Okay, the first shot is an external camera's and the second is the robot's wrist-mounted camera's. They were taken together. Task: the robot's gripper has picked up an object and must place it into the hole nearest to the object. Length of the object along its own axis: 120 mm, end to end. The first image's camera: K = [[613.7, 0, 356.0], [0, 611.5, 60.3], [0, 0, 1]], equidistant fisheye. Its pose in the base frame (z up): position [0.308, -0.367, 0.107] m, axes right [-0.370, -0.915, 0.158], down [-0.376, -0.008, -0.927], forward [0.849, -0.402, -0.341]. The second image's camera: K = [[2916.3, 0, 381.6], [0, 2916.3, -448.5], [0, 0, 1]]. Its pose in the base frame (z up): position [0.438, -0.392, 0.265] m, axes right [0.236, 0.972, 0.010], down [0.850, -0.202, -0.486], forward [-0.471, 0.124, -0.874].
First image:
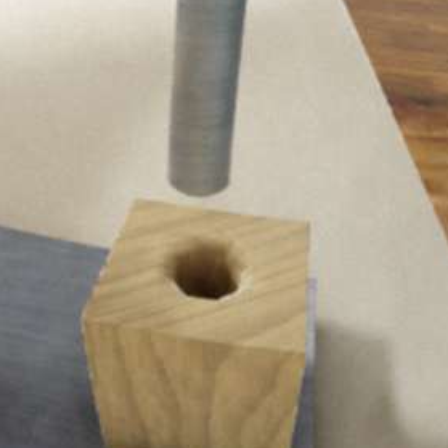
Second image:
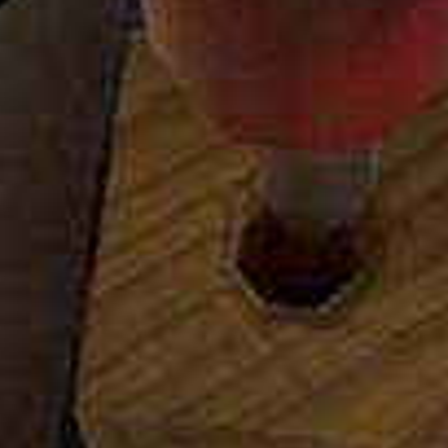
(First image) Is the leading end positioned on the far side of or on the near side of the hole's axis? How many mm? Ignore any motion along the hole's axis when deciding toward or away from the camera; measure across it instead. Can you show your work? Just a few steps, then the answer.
The first image: leading end at (198, 182), hole at (207, 266)
The second image: leading end at (318, 173), hole at (297, 233)
Let g be the gap along the axis, d the offset away from the first image's camera, and s the offset to the right in the first image
s ≈ -1.8 mm
In the first image it looks 11.2 mm out along the axis: 0.76 g + 0.65 d + 0.01 s = 11.2
In the second image it looks 4.1 mm out along the axis: 0.28 g - 0.96 d + 0.02 s = 4.1
Solving: g = 14.8 mm, d = 0.0 mm
=> 0.0 mm

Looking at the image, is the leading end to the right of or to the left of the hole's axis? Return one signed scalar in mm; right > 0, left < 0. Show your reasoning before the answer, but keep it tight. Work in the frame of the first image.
Leading end at (198, 182), hole at (207, 266)
Gap along the axis ≈ 14.9 mm
Pushed straight in, it lands at (195, 266)
Its miss has a component of 11.9 px left
Scale that way ≈ 6.75 px/mm
Offset = 11.9 / 6.75 = 1.8 mm
=> -1.8

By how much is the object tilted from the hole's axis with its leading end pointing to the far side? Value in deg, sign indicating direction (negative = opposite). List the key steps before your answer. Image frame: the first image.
Leading end at (198, 182)
20 mm back along its center line: (208, 40)
If it were straight, that would be at (206, 43)
The difference has a component of 2.8 px to the far side
At about 2.8 px/mm, that's 2.8 / 2.8 = 1.0 mm
Its top leans asin(1.0 / 20) = 3° that way, so its leading end points to the near side
=> -3

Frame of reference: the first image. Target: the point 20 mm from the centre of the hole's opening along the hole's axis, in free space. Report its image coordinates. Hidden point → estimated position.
(213, 150)

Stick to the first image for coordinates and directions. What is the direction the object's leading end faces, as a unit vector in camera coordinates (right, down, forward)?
[-0.15, 0.94, 0.29]

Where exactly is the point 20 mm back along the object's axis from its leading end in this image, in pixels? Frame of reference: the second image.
(315, 97)

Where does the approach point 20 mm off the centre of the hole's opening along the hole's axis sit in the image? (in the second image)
(293, 153)

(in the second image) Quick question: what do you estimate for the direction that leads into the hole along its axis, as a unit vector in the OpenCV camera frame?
[-0.01, 0.49, 0.87]

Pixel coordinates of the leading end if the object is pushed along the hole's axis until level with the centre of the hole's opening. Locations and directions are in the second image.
(320, 232)

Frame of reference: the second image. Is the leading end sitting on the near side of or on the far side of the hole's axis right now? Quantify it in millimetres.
0.0 mm

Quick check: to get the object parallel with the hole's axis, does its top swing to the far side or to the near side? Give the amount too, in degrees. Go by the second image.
3 deg to the far side

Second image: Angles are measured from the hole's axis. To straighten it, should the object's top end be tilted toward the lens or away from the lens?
Away from the lens, 3 degrees.
